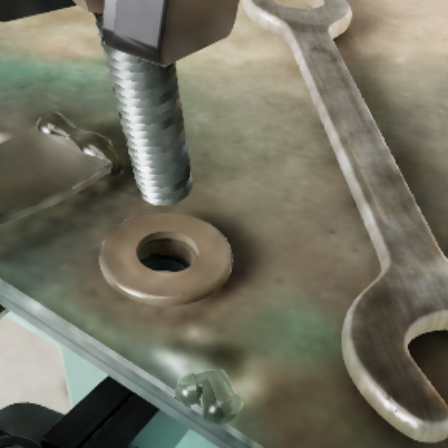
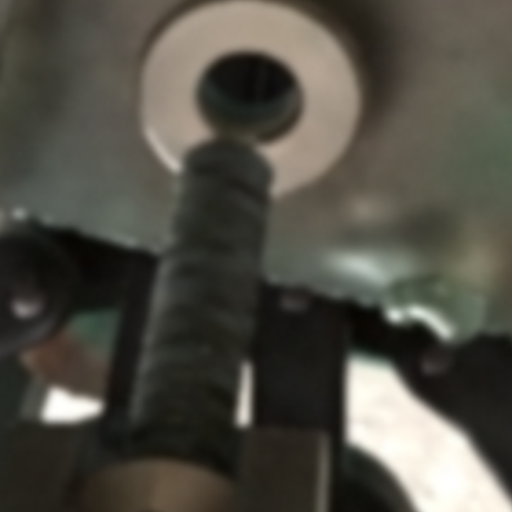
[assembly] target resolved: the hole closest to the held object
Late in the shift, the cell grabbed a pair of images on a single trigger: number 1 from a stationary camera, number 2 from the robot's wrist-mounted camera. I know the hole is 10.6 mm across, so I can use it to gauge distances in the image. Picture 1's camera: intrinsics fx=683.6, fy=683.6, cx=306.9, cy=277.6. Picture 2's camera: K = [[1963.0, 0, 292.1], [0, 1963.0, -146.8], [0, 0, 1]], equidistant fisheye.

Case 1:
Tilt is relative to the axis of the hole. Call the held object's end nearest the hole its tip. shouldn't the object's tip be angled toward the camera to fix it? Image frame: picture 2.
no
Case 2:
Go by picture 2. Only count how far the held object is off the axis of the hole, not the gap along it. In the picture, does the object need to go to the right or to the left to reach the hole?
It needs to go to the right.
